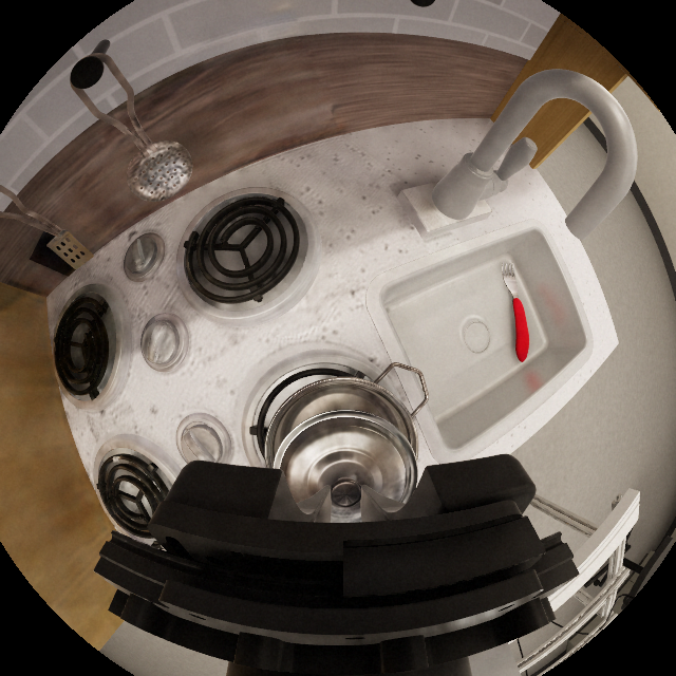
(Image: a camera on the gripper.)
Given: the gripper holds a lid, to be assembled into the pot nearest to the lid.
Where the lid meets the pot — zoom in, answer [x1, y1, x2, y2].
[210, 330, 530, 650]
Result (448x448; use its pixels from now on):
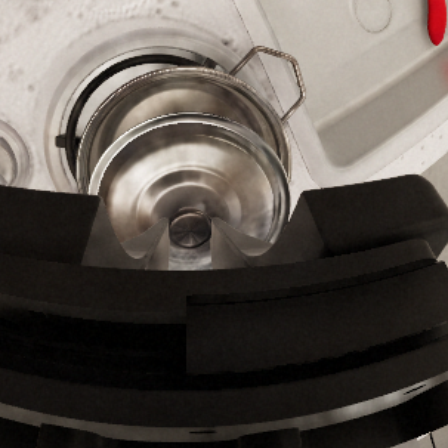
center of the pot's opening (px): [186, 175]
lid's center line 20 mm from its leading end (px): [189, 229]
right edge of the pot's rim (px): [287, 149]
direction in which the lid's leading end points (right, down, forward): [0.02, 0.12, 0.99]
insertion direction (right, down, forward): [-0.06, 0.12, 0.99]
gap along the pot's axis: 5.8 mm
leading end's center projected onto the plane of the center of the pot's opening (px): [188, 205]
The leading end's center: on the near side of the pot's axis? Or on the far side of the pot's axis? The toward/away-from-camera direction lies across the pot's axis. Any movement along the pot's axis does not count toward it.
far side
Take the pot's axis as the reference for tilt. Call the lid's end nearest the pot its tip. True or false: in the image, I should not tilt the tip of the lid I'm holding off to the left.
False
